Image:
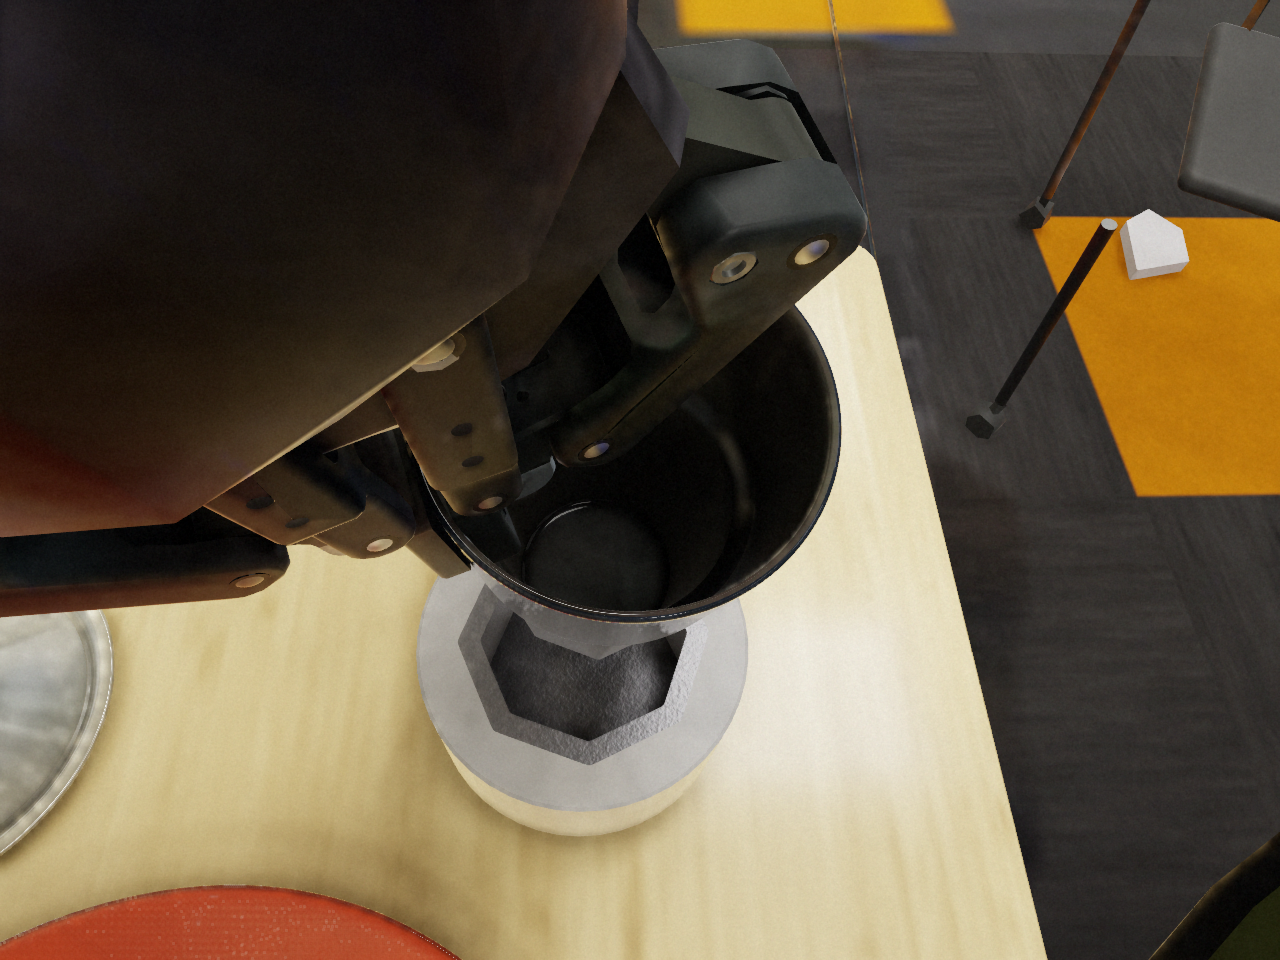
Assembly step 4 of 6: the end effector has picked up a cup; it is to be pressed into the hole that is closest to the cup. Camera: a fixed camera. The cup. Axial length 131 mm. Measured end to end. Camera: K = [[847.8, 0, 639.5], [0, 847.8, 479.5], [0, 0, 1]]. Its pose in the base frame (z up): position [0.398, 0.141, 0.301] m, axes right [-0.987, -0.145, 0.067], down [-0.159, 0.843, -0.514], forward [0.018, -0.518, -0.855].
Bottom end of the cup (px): (595,573)
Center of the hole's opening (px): (584,636)
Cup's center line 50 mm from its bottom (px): (603,530)
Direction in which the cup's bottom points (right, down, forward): [-0.10, 0.33, 0.94]
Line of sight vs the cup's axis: 13°
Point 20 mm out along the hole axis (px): (585,612)
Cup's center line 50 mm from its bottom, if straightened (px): (599,496)
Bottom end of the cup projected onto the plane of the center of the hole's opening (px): (594,580)

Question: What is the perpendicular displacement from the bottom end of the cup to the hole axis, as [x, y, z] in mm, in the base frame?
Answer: [-0.2, 19.4, 0.0]

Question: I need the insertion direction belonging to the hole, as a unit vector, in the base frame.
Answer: [0.00, 0.00, -1.00]

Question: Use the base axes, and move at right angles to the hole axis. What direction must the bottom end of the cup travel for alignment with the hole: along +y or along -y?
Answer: +y

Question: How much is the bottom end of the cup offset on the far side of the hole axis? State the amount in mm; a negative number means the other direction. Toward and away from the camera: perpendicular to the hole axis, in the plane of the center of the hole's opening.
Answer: 19

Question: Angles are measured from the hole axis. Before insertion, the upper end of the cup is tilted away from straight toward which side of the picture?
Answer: Right

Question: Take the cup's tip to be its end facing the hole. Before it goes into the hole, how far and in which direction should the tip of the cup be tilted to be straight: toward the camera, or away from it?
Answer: 11° toward the camera

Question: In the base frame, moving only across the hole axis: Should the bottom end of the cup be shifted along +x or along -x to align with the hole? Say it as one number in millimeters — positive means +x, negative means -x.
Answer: 0
